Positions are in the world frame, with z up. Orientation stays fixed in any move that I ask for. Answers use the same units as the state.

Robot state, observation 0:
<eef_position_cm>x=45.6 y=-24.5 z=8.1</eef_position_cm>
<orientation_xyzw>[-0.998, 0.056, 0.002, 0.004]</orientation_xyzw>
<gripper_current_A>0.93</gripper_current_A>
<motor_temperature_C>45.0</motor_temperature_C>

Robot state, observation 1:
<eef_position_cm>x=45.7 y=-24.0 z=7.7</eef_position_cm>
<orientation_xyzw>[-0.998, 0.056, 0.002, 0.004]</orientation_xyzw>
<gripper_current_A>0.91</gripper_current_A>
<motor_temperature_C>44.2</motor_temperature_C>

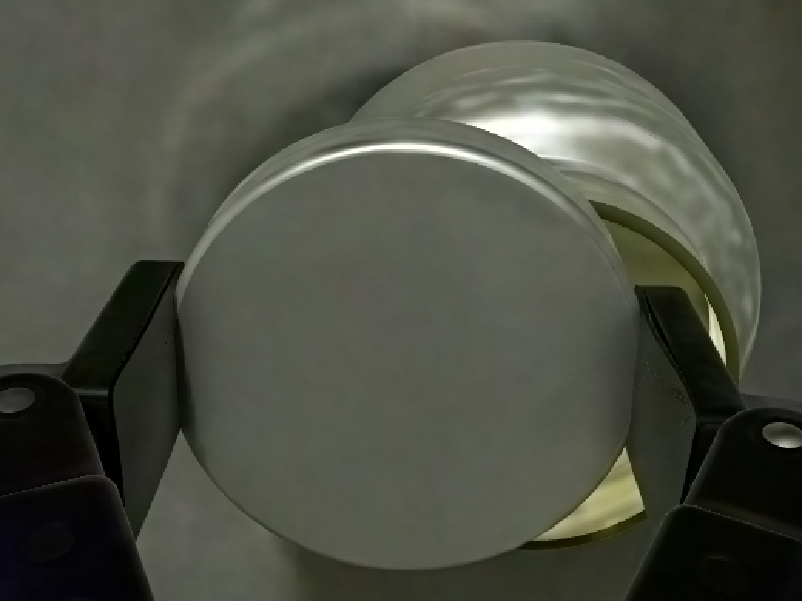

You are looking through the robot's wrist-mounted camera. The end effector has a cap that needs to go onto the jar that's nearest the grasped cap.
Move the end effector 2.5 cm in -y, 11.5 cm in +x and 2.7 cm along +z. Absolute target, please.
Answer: x=57.2 y=-26.5 z=10.4

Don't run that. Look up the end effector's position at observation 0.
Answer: x=45.6 y=-24.5 z=8.1

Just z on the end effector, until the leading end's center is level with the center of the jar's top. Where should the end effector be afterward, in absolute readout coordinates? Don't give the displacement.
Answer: x=45.7 y=-24.0 z=7.6
